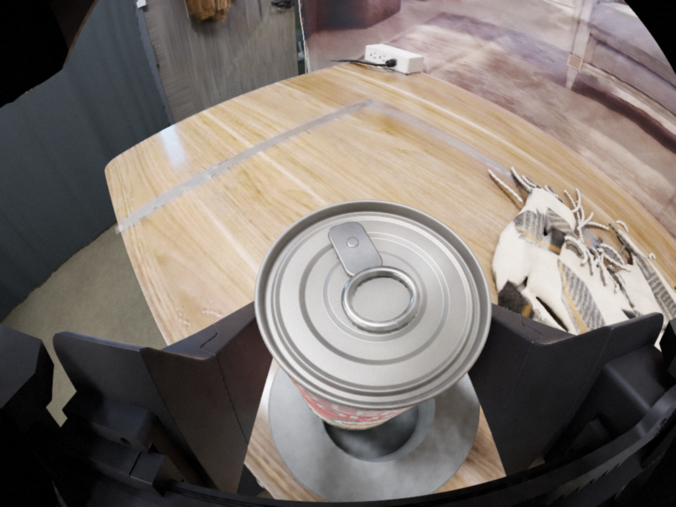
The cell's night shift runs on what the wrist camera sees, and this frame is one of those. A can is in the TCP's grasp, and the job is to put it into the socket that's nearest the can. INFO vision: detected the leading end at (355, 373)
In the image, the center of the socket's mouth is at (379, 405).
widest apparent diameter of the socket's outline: 115 px
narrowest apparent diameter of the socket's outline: 110 px
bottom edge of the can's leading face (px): (356, 430)
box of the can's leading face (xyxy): [298, 322, 412, 429]
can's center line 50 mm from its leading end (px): (362, 346)
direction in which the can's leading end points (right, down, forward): [0.00, 0.61, 0.80]
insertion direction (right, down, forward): [-0.01, 0.59, 0.81]

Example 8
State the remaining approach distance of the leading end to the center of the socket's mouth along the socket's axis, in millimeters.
Can't tell exactly from nearly end-on: roughly 0 to 11 mm. A look from the side would help.
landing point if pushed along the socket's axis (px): (355, 374)

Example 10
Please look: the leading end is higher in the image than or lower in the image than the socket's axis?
higher

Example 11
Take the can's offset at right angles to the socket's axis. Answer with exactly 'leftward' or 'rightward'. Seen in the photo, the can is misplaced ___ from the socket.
leftward

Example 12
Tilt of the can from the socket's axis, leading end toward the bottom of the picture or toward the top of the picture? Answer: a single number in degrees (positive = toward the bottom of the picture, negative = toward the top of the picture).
1.1

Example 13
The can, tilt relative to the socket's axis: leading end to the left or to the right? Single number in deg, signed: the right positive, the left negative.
0.4
